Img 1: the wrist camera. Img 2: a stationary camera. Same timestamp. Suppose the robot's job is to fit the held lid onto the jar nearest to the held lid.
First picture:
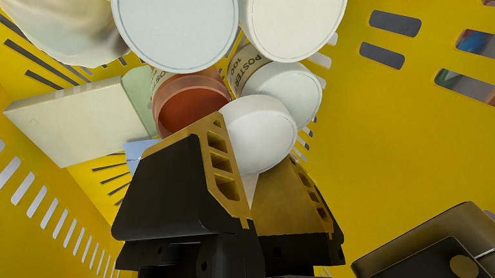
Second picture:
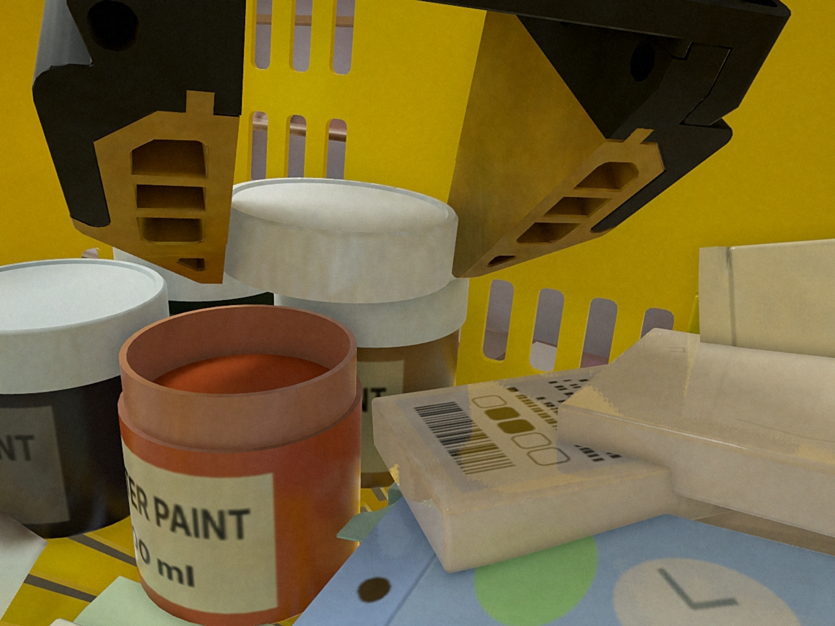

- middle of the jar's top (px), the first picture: (197, 121)
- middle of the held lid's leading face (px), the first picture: (247, 131)
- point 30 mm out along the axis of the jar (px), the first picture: (206, 155)
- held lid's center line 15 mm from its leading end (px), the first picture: (256, 148)
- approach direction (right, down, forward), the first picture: [-0.31, -0.64, 0.70]
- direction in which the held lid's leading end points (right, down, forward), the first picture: [-0.33, -0.67, 0.66]
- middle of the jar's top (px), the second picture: (242, 344)
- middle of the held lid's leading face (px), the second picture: (336, 263)
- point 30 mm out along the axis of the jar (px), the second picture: (235, 204)
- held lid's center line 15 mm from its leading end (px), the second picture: (341, 201)
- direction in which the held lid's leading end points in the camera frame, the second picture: [-0.10, 0.93, 0.36]
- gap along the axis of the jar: 11.5 mm
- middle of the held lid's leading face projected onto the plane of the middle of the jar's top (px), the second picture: (336, 309)
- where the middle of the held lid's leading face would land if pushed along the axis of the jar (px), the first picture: (241, 120)
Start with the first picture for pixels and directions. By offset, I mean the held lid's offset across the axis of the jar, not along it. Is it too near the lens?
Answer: No
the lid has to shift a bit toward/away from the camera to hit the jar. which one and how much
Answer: toward, 12.2 mm
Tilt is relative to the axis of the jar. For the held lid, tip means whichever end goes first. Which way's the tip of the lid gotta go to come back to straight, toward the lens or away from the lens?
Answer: Away
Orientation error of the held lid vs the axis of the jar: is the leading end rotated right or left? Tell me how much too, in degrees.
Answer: left, 1°
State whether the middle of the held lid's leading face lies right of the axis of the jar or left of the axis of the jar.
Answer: right
